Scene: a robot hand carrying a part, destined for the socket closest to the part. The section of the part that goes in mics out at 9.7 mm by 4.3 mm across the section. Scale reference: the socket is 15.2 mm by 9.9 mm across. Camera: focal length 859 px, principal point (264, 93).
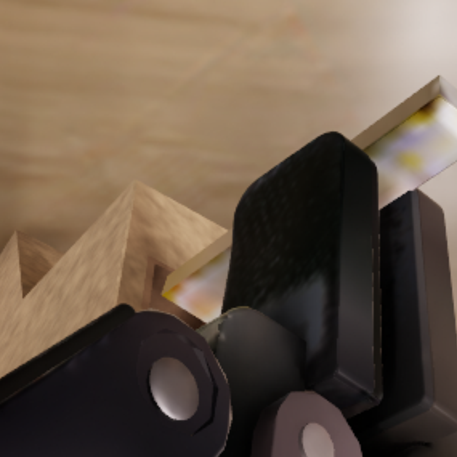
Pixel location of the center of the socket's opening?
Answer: (190, 305)
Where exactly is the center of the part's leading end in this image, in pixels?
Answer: (186, 302)
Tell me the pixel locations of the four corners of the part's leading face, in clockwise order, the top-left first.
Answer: (167, 275), (211, 307), (205, 328), (160, 295)
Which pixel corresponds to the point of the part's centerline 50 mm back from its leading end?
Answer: (421, 133)
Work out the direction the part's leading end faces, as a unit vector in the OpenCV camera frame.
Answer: [-0.65, 0.56, 0.51]
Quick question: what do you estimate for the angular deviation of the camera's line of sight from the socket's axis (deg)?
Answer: 50.2°
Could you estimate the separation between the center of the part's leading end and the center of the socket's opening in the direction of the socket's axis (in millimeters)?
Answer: 4 mm
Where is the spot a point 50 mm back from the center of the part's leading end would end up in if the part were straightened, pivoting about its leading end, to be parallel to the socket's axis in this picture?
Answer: (406, 102)
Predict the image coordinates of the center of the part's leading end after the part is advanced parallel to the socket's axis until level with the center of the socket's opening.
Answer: (173, 314)
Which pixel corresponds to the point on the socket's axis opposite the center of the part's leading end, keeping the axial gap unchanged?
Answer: (203, 293)
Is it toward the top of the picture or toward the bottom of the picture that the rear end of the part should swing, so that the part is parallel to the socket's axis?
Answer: Up
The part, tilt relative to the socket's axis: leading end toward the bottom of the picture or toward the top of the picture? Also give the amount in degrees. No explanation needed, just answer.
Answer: Up, 5.0°
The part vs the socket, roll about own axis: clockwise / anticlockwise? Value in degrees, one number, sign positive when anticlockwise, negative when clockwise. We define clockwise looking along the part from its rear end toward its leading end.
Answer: -8.7
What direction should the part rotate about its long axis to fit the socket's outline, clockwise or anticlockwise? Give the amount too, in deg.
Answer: Anticlockwise, 8.7°
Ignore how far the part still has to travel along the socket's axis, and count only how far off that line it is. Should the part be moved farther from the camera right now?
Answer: Yes
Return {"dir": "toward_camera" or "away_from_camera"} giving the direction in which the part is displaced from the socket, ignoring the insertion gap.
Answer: {"dir": "toward_camera"}
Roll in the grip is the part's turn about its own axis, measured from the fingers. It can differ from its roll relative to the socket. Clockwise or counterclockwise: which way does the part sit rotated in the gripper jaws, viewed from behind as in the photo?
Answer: Clockwise
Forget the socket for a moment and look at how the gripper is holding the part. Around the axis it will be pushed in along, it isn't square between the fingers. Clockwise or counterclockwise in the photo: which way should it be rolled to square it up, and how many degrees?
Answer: counterclockwise, 7.6 degrees
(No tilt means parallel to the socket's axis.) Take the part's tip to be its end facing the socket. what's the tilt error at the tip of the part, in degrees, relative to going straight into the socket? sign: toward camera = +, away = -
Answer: -3.3°
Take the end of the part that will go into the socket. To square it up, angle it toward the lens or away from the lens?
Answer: Toward the lens
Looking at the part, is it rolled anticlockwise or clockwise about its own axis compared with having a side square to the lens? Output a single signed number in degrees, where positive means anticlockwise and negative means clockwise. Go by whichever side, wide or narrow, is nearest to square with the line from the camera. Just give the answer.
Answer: 27.8
